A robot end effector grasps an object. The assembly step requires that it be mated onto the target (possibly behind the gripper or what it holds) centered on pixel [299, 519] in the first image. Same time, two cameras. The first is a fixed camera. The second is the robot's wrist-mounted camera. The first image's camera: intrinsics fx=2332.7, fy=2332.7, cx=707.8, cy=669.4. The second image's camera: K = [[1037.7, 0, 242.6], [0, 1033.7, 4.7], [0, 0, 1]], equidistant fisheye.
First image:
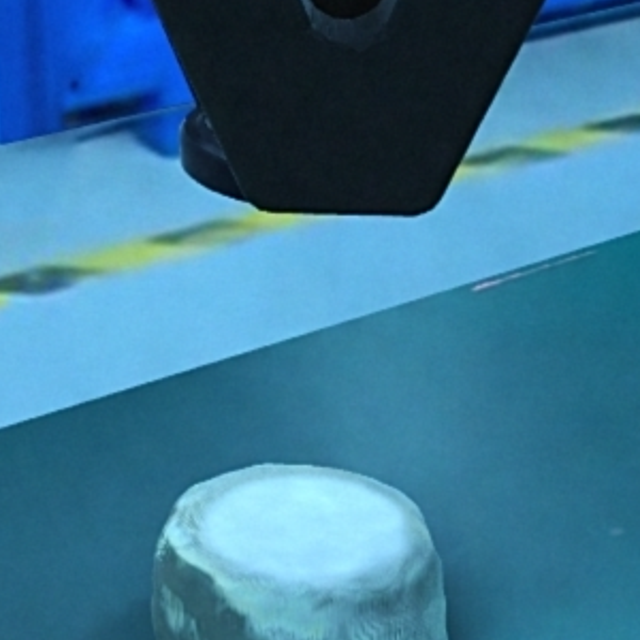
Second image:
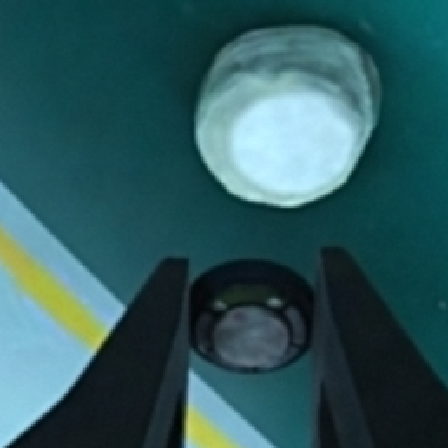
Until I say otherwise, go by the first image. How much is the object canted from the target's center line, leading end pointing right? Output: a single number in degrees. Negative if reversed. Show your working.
Leading end at (281, 167)
10 mm back along its center line: (289, 46)
If it were straight, that would be at (282, 46)
The difference has a component of 7.1 px right
At about 13.15 px/mm, that's 7.1 / 13.15 = 0.5 mm
Its back end leans asin(0.5 / 10) = 3° that way, so its leading end points left
Final answer: -3
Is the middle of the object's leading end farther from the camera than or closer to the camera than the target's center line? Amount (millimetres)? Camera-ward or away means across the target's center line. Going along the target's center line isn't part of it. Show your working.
The first image: leading end at (281, 167), target at (299, 519)
The second image: leading end at (250, 310), target at (285, 149)
Let g be the gap along the axis, d the offset away from the first image's camera, and s the offset to the right in the first image
s ≈ -1.9 mm
In the first image it looks 28.0 mm out along the axis: 0.85 g + 0.53 d = 28.0
In the second image it looks -4.8 mm across the axis (right is positive): -0.99 d + 0.11 s = -4.8
Solving: g = 30.0 mm, d = 4.6 mm
Final answer: farther, 4.6 mm
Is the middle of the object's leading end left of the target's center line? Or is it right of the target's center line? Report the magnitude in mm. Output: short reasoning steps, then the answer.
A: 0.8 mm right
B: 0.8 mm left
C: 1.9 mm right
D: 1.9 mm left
Leading end at (281, 167), target at (299, 519)
Gap along the axis ≈ 30.1 mm
Pushed straight on, it lands at (277, 491)
Its miss has a component of 22.1 px left
Scale that way ≈ 11.76 px/mm
Offset = 22.1 / 11.76 = 1.9 mm
Final answer: D
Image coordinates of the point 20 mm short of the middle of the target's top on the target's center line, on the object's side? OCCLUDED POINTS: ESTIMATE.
(302, 308)
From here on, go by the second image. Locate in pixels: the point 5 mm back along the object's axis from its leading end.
(250, 339)
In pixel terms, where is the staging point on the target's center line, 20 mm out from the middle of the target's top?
(289, 244)
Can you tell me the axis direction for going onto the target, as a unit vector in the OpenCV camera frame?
[0.01, -0.47, 0.88]
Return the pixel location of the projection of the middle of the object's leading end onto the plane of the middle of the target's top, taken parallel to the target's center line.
(252, 158)
